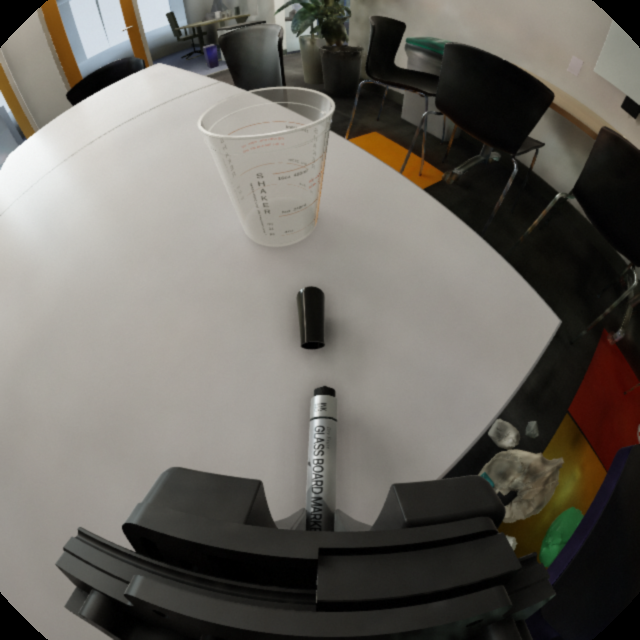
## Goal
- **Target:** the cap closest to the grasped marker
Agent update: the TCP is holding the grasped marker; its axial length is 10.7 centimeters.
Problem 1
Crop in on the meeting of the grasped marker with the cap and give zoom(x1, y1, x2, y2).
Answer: zoom(240, 300, 390, 450)
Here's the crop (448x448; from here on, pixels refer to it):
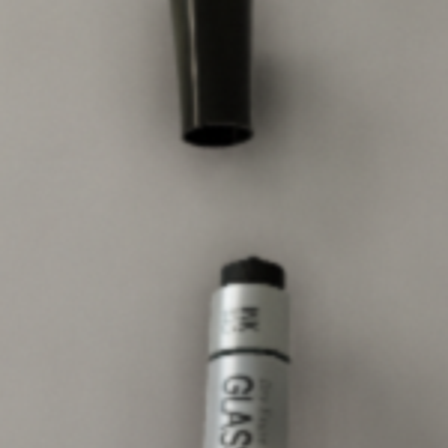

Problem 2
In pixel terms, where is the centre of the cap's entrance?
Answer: x=217, y=136

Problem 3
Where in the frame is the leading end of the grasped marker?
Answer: x=253, y=256

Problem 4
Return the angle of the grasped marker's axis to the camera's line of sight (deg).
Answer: 65

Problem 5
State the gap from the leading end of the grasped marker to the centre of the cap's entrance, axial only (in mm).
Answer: 27.7

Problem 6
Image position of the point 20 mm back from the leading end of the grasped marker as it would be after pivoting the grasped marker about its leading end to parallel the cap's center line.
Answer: x=259, y=351

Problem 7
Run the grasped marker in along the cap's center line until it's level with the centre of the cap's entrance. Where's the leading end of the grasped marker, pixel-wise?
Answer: x=245, y=131

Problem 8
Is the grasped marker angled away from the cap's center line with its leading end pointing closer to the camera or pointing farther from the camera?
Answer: Farther

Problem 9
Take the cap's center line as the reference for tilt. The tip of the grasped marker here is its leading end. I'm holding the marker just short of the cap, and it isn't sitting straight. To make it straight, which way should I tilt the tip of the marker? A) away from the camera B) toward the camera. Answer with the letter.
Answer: B

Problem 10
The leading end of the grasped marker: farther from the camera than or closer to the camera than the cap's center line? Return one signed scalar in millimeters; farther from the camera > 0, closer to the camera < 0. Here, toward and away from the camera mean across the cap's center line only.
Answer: -2.3

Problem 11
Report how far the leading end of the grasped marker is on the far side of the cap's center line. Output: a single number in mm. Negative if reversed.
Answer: -2.3

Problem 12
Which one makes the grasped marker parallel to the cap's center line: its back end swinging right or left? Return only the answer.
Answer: Right

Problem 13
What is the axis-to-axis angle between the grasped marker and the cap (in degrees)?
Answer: 15
